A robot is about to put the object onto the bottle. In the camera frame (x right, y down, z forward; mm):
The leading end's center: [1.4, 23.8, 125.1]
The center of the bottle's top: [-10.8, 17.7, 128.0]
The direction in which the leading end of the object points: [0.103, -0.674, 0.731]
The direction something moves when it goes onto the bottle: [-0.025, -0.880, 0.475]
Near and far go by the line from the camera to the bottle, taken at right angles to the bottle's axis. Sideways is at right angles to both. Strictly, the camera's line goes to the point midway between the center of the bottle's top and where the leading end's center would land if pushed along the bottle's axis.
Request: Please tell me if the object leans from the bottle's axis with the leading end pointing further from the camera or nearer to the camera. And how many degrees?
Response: Further, 19 degrees
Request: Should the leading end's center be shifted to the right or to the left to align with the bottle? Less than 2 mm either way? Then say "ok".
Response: Left
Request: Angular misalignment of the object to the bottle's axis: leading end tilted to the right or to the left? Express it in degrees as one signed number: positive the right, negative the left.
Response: +8
